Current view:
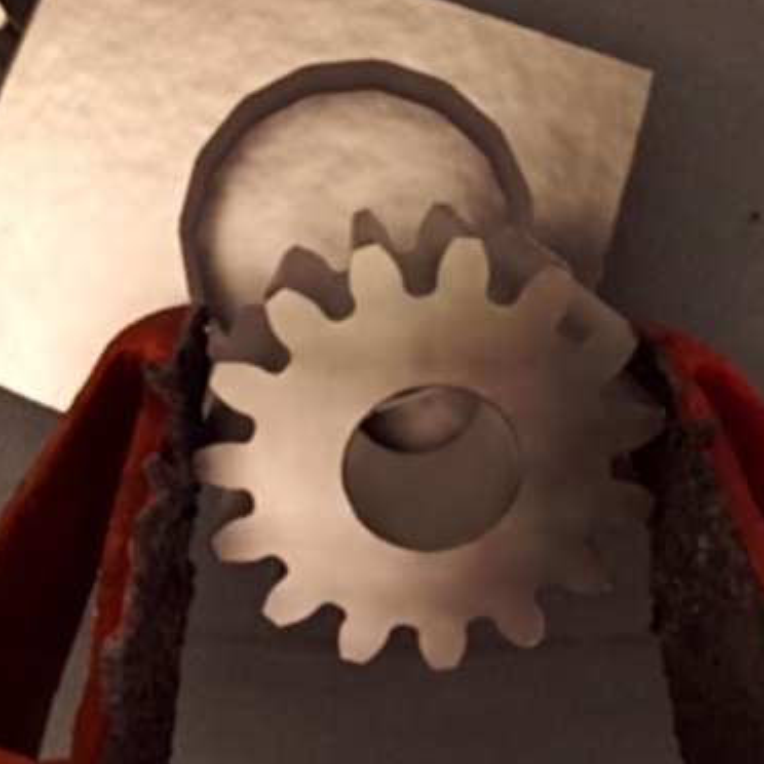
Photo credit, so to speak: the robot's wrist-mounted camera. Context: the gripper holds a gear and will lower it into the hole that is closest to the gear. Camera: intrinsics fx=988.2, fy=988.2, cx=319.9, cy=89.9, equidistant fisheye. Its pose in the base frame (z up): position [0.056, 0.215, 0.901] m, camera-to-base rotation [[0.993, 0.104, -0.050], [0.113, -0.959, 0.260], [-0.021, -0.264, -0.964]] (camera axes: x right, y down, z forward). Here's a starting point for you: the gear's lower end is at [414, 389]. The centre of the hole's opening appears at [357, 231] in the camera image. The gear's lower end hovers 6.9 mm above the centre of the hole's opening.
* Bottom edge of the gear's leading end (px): [412, 559]
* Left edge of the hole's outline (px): [177, 230]
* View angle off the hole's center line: 7.2 degrees
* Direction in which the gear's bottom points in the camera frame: [0.03, 0.01, 1.00]
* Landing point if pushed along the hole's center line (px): [410, 387]
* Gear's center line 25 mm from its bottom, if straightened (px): [435, 399]
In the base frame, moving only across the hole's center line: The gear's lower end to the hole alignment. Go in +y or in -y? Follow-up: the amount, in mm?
+y, 18.0 mm
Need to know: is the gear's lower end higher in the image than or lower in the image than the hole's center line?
Lower
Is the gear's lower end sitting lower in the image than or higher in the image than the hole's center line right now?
Lower
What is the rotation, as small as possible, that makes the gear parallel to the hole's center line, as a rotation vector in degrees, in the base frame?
[-14, -1, 0]
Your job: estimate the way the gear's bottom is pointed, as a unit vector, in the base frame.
[-0.02, 0.25, -0.97]
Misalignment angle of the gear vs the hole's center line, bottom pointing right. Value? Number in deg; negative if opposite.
0.5
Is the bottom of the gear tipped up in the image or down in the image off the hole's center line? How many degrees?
Up, 14.5 degrees
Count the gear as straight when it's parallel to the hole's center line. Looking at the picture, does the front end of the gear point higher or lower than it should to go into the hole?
higher
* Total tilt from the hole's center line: 14.5 degrees
